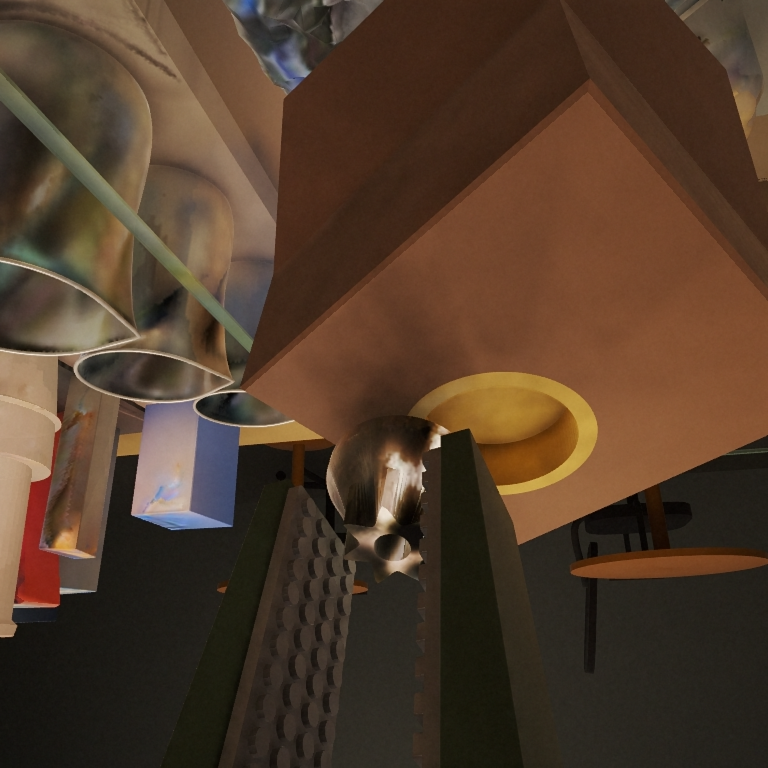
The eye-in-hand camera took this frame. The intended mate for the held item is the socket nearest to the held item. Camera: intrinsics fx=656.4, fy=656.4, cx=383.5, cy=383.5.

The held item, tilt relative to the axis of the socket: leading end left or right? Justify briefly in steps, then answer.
Leading end at (402, 476)
10 mm back along its center line: (396, 513)
If it were straight, that would be at (399, 523)
The difference has a component of 1.8 px left
At about 5.8 px/mm, that's 1.8 / 5.8 = 0.3 mm
Its rear end leans asin(0.3 / 10) = 2° that way, so its leading end points right
Answer: Right
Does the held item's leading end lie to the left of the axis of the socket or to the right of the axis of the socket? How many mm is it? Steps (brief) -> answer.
Leading end at (402, 476), socket at (497, 439)
Gap along the axis ≈ 7.3 mm
Pushed straight in, it lands at (403, 445)
Its miss has a component of 94.1 px left
Scale that way ≈ 5.32 px/mm
Offset = 94.1 / 5.32 = 17.7 mm
Answer: Left, 17.7 mm
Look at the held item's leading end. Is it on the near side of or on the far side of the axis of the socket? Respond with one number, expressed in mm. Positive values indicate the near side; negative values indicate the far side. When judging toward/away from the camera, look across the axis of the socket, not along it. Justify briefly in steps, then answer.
Leading end at (402, 476), socket at (497, 439)
Gap along the axis ≈ 7.3 mm
Pushed straight in, it lands at (403, 445)
Its miss has a component of 5.2 px to the far side
Scale that way ≈ 3.34 px/mm
Offset = 5.2 / 3.34 = 1.6 mm
Answer: -1.6
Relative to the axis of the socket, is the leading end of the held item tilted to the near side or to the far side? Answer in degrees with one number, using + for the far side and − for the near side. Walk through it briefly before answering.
Leading end at (402, 476)
10 mm back along its center line: (396, 513)
If it were straight, that would be at (399, 523)
The difference has a component of 8.2 px to the near side
At about 3.21 px/mm, that's 8.2 / 3.21 = 2.6 mm
Its rear end leans asin(2.6 / 10) = 15° that way, so its leading end points to the far side
Answer: 15
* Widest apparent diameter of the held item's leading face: 147 px
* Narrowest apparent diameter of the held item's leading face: 114 px
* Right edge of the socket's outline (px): (578, 439)
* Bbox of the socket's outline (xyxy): [419, 385, 578, 485]
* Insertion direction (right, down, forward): [0.06, -0.72, 0.69]
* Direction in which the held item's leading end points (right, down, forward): [0.11, -0.52, 0.85]
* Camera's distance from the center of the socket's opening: 12.5 cm
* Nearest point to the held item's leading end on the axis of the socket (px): (500, 471)
